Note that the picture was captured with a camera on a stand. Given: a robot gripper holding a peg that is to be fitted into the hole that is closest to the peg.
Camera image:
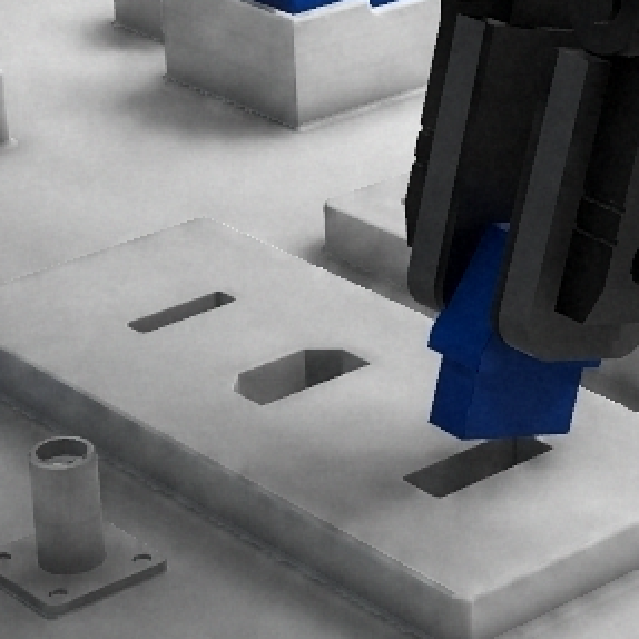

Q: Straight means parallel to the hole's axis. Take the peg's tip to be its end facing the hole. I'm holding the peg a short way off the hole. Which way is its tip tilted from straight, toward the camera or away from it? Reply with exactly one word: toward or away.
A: toward
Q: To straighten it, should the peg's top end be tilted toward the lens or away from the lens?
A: Toward the lens, 10 degrees.
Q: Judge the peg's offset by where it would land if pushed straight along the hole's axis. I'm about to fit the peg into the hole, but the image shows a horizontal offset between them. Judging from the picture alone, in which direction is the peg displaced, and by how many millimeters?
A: Right, 3 mm.
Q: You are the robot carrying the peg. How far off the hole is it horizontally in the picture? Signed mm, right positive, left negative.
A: +3 mm
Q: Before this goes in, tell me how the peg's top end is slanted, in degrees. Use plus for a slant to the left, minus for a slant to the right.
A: -13°
